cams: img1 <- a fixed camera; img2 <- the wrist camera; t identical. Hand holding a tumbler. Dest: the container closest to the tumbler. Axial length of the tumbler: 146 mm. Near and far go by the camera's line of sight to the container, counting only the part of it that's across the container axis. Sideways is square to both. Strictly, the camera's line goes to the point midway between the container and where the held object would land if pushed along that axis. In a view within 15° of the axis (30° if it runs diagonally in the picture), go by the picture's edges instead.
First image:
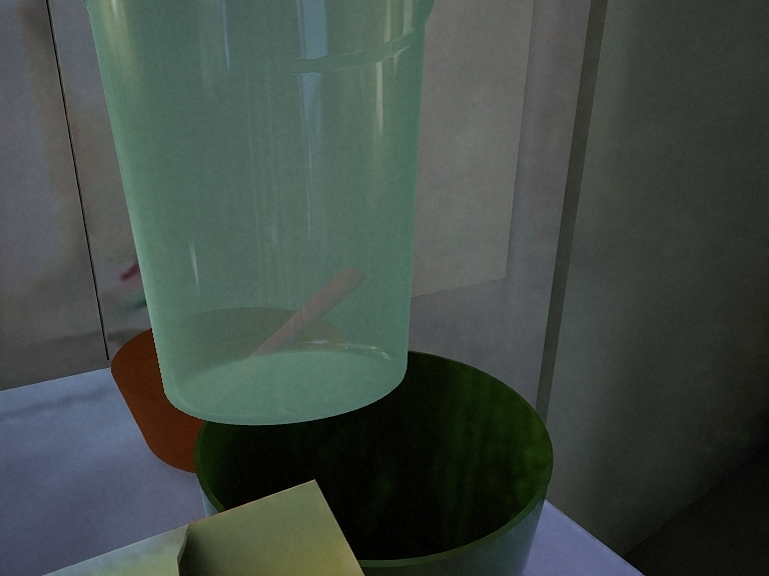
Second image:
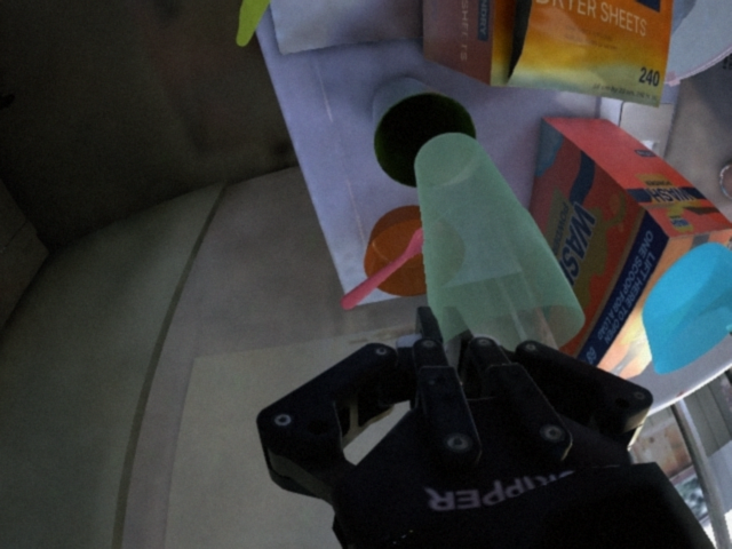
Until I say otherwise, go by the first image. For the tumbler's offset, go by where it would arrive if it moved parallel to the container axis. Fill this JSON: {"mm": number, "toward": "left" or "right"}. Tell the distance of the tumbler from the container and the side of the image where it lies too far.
{"mm": 19, "toward": "left"}
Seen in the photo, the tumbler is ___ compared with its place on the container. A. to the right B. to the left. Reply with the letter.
B
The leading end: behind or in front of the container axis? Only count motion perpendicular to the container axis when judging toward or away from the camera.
behind
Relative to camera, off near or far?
Far
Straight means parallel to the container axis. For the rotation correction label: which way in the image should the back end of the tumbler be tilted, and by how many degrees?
Right, 2°
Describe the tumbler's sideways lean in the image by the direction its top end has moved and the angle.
Left, 2°
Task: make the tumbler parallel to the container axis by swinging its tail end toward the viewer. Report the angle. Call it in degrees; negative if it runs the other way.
10
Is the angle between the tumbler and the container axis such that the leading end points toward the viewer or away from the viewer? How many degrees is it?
toward, 10°
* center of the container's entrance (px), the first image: (375, 422)
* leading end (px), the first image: (291, 380)
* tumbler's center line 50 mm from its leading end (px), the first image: (276, 157)
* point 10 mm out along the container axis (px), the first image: (375, 383)
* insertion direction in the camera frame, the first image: [-0.02, 0.95, 0.32]
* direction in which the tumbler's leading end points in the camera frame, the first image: [0.03, 0.99, 0.15]
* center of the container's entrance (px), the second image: (426, 142)
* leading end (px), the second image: (449, 161)
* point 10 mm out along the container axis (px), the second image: (429, 148)
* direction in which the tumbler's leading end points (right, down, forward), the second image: [-0.06, -0.81, 0.58]
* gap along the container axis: 8 mm
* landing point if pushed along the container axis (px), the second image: (446, 156)
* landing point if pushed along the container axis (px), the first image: (292, 410)
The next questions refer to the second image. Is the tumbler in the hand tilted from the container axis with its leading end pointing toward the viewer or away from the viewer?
toward
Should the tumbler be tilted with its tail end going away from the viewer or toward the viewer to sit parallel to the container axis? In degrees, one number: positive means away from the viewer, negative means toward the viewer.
-8
